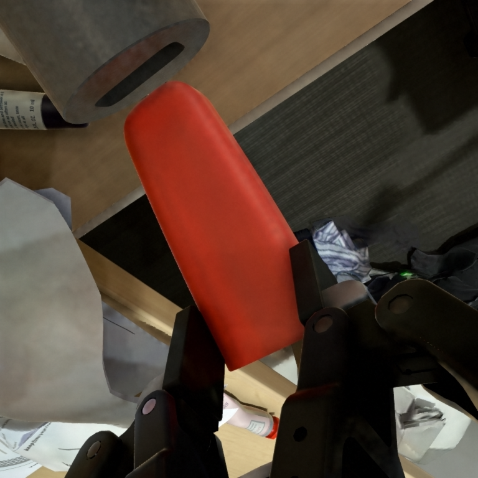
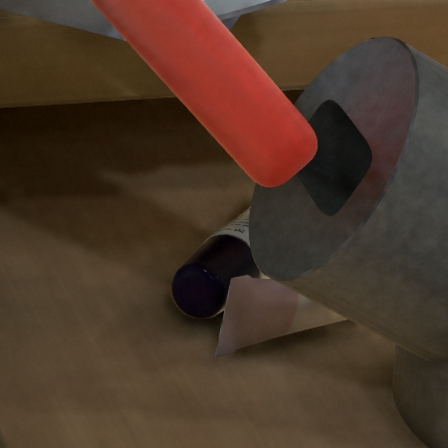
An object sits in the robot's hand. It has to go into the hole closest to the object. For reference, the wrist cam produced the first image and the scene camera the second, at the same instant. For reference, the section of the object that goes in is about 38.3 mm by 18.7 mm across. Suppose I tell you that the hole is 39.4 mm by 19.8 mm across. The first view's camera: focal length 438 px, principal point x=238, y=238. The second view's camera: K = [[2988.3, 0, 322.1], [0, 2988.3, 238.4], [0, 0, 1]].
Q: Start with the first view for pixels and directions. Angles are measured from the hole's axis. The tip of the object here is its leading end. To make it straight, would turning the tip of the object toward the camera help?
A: Yes

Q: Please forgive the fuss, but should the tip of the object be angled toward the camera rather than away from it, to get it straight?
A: Yes

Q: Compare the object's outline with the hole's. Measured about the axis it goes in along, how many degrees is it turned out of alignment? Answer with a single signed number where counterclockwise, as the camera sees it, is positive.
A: +2 degrees

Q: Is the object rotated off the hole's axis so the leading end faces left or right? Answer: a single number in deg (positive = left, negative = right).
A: -5

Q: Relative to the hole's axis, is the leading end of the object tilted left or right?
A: right

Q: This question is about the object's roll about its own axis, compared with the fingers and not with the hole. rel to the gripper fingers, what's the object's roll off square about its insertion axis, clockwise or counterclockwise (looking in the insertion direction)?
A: counterclockwise

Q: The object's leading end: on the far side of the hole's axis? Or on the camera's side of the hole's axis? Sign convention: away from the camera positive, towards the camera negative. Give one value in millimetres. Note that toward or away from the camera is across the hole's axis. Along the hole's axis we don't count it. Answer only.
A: 6.1

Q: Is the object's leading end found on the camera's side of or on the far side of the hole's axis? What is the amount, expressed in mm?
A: 6.1 mm to the far side
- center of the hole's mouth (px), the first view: x=139, y=76
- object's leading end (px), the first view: x=153, y=97
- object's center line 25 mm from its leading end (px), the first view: x=182, y=151
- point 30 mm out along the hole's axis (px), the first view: x=185, y=145
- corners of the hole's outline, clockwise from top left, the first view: x=88, y=106, x=172, y=39, x=188, y=47, x=112, y=106
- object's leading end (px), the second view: x=288, y=159
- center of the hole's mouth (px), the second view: x=329, y=156
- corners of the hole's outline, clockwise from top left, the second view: x=330, y=90, x=378, y=156, x=329, y=225, x=284, y=156
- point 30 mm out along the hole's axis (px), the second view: x=228, y=100
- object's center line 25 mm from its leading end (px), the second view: x=225, y=88
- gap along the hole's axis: 7.7 mm
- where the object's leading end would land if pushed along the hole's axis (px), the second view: x=314, y=173
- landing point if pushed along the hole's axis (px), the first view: x=142, y=80

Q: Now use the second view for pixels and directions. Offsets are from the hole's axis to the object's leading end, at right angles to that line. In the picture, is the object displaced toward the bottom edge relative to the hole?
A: Yes

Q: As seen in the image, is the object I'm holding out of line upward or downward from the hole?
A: downward
